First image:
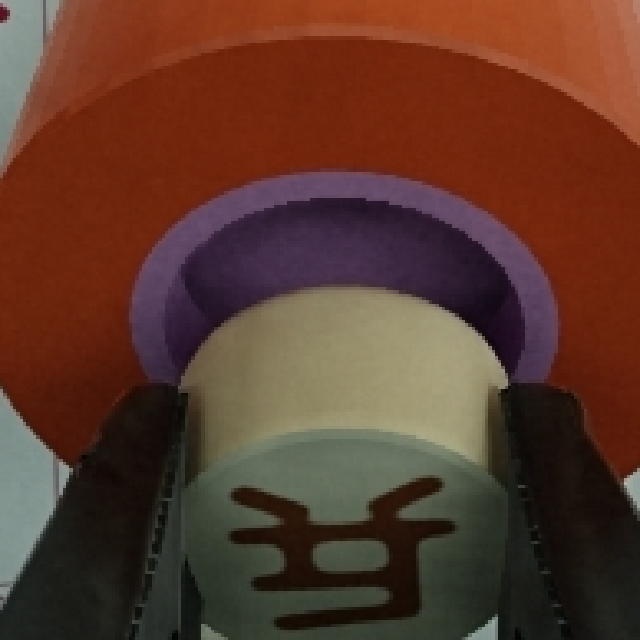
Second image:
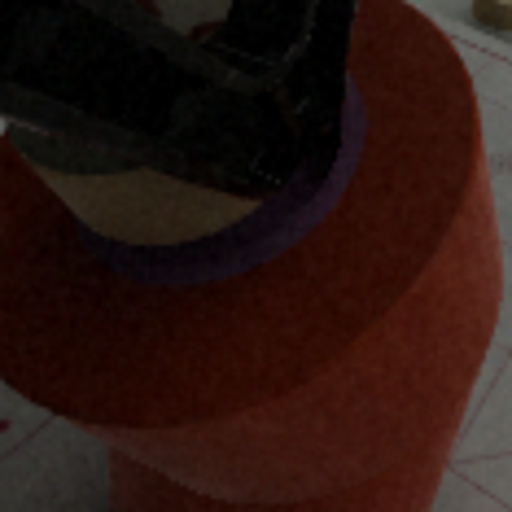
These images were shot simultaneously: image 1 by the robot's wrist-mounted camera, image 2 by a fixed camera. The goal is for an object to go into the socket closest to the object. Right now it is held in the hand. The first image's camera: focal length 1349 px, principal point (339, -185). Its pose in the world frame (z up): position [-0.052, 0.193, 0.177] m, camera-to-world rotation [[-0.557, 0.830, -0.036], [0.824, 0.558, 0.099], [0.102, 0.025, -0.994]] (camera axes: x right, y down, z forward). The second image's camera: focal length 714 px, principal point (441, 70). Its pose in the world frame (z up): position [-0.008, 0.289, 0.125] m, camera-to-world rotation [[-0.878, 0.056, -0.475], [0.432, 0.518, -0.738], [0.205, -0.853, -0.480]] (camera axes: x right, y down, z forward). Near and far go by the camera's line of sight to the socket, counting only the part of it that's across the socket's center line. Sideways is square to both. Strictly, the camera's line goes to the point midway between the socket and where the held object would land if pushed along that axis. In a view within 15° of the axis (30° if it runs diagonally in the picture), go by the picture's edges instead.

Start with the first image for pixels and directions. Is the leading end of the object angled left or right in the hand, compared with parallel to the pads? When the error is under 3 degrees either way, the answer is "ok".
ok
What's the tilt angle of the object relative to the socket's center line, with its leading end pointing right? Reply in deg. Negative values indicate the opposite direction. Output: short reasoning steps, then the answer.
Leading end at (345, 400)
10 mm back along its center line: (345, 523)
If it were straight, that would be at (340, 526)
The difference has a component of 4.1 px right
At about 14.73 px/mm, that's 4.1 / 14.73 = 0.3 mm
Its back end leans asin(0.3 / 10) = 2° that way, so its leading end points left
=> -2
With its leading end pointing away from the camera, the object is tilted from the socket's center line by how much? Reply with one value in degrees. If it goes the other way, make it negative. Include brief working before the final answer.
If it were straight, the object would be seen about 51° from end-on
It's seen about 50° from end-on
Its back end leans 51 - 50 = 1° toward the camera, so its leading end points away from the camera
=> 1
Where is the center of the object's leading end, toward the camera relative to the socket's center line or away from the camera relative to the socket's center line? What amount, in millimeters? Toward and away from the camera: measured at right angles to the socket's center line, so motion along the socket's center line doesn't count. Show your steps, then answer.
The first image: leading end at (345, 400), socket at (343, 333)
The second image: leading end at (191, 141), socket at (220, 144)
Let g be the gap along the axis, d the offset away from the first image's camera, and s the offset to the right in the first image
s ≈ 0.3 mm
In the first image it looks 4.7 mm out along the axis: 0.75 g + 0.66 d = 4.7
In the second image it looks -2.2 mm across the axis (right is positive): -0.92 d + 0.4 s = -2.2
Solving: g = 4.0 mm, d = 2.5 mm
=> away, 2.5 mm
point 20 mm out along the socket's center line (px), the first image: (333, 589)
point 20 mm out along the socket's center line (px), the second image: (136, 14)
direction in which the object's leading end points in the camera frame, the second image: [0.10, 0.66, 0.74]
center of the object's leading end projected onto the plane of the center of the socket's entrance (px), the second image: (206, 163)
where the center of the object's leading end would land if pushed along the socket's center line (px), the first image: (346, 356)
